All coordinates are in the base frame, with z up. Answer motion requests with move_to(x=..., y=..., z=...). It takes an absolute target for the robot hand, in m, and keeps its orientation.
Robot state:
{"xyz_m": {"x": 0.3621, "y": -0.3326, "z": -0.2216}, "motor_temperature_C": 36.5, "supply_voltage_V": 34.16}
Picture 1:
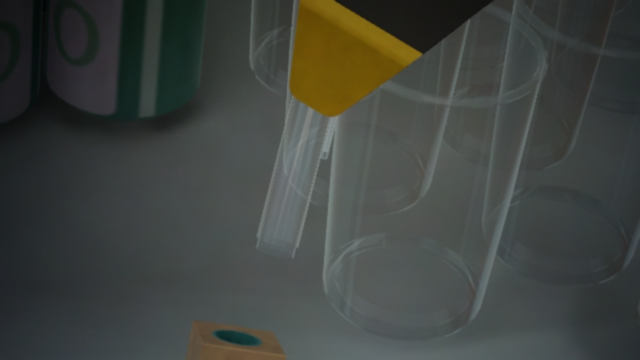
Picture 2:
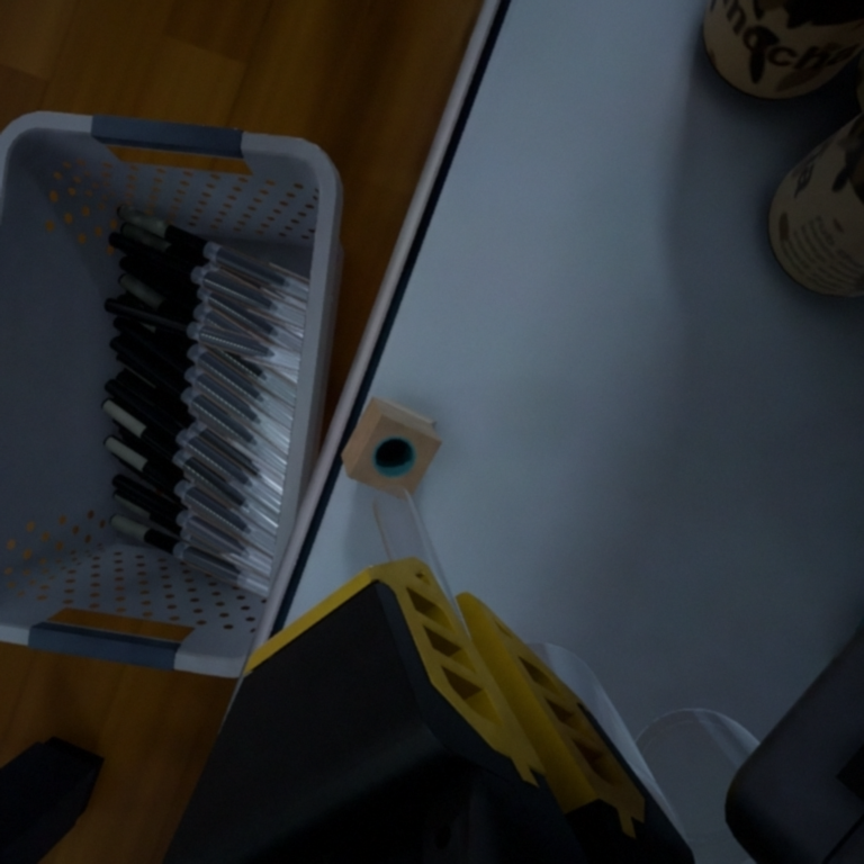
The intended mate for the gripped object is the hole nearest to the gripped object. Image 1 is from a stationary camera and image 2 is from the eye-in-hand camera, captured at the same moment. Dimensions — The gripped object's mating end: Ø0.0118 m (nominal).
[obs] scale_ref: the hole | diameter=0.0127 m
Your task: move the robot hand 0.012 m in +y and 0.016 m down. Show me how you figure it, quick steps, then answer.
Now at {"x": 0.3621, "y": -0.3326, "z": -0.2216}
Move by {"x": 0.0000, "y": 0.0120, "z": -0.0160}
x: 0.3621 + 0.0000 = 0.3621
y: -0.3326 + 0.0120 = -0.3206
z: -0.2216 - 0.0160 = -0.2376
Final answer: move_to(x=0.3621, y=-0.3206, z=-0.2376)
